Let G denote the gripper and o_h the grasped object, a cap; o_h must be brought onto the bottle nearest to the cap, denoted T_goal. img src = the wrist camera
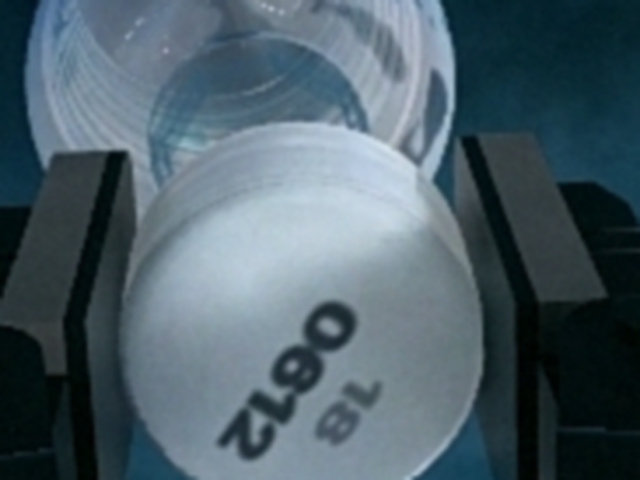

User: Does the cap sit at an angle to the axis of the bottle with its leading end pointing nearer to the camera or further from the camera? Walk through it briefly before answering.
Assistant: If it were straight, the cap would be seen about 20° from end-on
It's seen about 25° from end-on
Its rear end leans 25 - 20 = 5° further from the camera, so its leading end points nearer to the camera
Answer: nearer
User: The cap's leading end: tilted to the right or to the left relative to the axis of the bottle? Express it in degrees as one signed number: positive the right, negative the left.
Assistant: 6
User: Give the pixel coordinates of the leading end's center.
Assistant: (297, 274)
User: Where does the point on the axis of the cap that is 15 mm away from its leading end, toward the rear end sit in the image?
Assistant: (301, 352)
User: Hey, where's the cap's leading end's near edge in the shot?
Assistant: (253, 122)
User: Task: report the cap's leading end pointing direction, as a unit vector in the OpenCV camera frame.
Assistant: [-0.01, -0.28, 0.96]
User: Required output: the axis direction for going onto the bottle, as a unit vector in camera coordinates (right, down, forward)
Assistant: [-0.09, -0.18, 0.98]
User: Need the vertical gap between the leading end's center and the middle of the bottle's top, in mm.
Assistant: 30.8 mm
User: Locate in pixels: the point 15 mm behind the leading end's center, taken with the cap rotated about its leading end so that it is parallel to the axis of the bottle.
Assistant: (315, 335)
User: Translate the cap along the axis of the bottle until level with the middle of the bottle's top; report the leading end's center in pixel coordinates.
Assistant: (270, 179)
